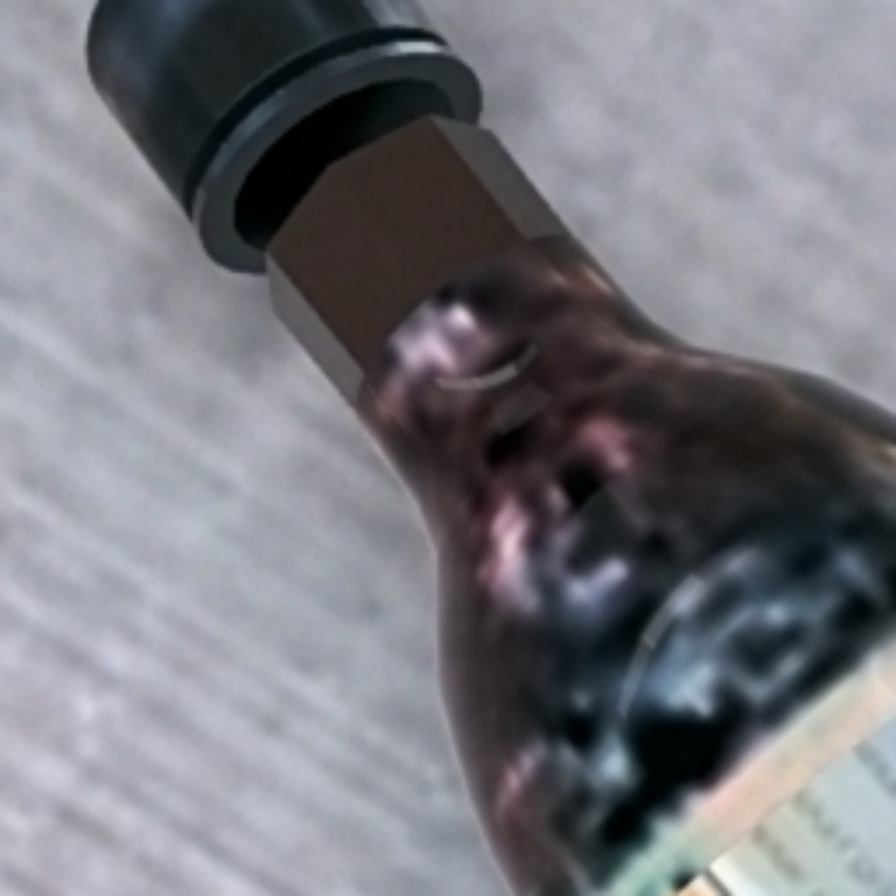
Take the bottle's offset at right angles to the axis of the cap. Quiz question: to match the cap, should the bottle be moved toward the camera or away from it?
Away from it
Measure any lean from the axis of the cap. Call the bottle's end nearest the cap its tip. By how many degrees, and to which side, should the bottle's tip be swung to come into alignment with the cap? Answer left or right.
4 degrees, right
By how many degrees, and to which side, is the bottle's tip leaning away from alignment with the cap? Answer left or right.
4 degrees, left
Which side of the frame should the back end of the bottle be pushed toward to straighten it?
Left
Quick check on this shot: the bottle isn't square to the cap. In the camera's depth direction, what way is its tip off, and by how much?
Away from the camera, 2°
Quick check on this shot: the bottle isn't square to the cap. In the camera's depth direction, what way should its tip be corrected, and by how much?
Toward the camera, 2°
